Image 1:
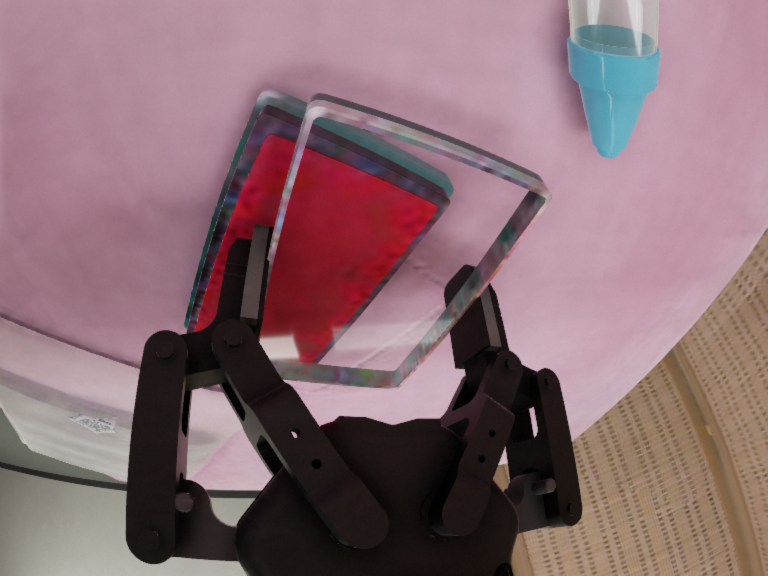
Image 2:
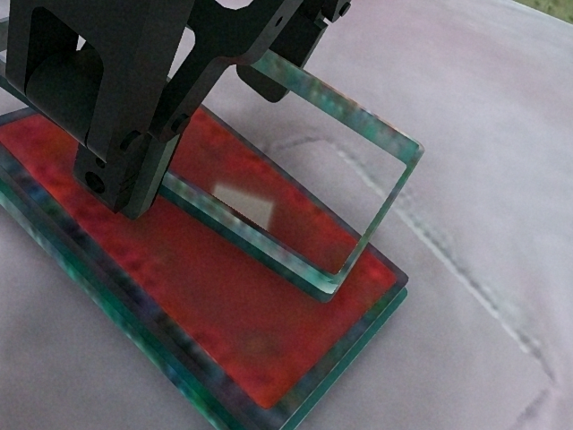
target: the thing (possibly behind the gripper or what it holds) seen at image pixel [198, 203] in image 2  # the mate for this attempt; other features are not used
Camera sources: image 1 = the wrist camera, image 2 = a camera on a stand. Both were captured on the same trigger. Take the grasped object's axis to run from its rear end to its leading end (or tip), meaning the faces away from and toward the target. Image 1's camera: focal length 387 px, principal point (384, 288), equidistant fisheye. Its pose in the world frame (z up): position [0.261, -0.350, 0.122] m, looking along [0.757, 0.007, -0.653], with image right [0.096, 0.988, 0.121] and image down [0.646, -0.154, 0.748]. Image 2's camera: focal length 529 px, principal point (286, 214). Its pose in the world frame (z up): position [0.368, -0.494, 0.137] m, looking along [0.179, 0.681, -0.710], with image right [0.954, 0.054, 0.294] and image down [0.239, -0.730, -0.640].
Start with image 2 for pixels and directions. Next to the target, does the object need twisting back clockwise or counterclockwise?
clockwise
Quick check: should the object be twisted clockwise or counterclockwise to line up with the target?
clockwise
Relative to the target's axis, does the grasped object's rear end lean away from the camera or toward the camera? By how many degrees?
Toward, 1 degree
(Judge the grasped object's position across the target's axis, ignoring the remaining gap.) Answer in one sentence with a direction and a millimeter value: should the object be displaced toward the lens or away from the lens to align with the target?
It should be displaced 30 mm toward the lens.
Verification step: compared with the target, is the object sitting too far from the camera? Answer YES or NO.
YES
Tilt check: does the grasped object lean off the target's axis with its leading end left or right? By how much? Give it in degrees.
0 degrees
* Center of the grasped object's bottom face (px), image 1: (370, 282)
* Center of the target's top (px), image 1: (293, 281)
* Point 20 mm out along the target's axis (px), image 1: (291, 322)
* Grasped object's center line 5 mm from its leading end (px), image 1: (371, 292)
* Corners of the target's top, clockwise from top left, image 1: (258, 112), (459, 199), (316, 370), (183, 340)
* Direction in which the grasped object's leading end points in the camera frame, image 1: [-0.11, -0.75, 0.65]
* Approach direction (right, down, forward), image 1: [-0.12, -0.75, 0.65]
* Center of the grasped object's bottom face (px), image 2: (212, 117)
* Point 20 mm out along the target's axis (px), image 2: (211, 155)
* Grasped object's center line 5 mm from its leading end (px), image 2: (215, 106)
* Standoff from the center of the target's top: 9 mm
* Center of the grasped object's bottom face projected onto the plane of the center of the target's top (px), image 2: (207, 137)
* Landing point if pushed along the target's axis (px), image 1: (367, 265)
